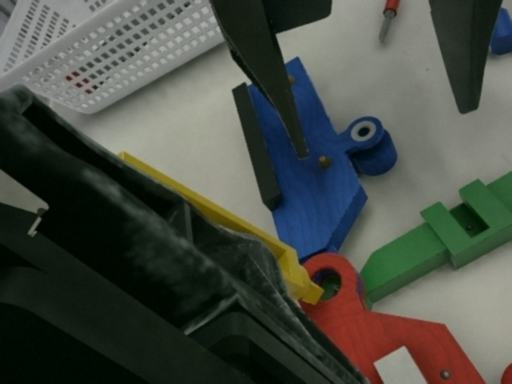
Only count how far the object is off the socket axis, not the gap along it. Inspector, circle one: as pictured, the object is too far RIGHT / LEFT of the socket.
Left
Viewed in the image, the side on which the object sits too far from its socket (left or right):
Left
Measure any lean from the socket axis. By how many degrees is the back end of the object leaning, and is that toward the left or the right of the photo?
6°, toward the left.
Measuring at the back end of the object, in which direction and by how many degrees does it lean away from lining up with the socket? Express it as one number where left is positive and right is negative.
+6°
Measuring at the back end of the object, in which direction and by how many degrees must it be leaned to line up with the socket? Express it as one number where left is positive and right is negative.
-6°
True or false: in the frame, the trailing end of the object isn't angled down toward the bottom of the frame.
False
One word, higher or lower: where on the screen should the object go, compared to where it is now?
higher
